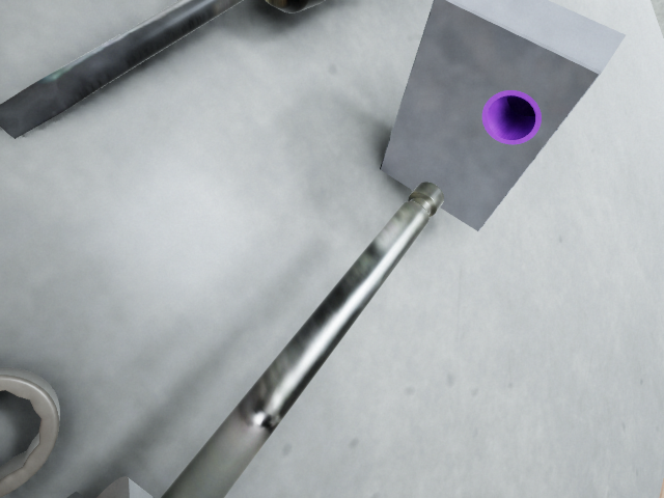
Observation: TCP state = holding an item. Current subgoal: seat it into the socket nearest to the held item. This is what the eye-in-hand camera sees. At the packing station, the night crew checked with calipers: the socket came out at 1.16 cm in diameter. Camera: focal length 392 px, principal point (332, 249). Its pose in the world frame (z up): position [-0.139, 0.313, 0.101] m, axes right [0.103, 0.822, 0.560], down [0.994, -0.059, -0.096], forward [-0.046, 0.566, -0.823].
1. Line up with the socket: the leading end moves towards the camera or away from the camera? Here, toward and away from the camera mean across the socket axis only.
Towards
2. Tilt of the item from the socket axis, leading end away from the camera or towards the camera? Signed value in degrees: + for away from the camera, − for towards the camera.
0
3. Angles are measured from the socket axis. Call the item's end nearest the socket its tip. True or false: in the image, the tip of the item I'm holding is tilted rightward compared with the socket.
False
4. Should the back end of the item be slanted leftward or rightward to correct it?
It should be slanted leftward.
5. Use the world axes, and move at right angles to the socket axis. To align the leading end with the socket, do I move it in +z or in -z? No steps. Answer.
+z
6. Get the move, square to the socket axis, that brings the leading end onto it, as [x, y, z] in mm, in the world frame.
[-4.1, -3.0, 16.8]
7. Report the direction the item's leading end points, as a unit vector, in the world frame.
[-0.61, 0.79, -0.01]
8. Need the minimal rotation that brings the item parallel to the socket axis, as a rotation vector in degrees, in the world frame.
[1, 0, -2]
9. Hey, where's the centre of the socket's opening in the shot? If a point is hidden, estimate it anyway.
(510, 118)
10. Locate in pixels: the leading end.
(430, 193)
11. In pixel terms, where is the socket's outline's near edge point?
(526, 100)
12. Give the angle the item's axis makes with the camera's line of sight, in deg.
46°
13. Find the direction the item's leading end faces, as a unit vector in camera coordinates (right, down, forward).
[0.58, -0.65, 0.49]
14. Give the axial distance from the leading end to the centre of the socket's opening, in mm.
19 mm
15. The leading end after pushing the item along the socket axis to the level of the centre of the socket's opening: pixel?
(462, 155)
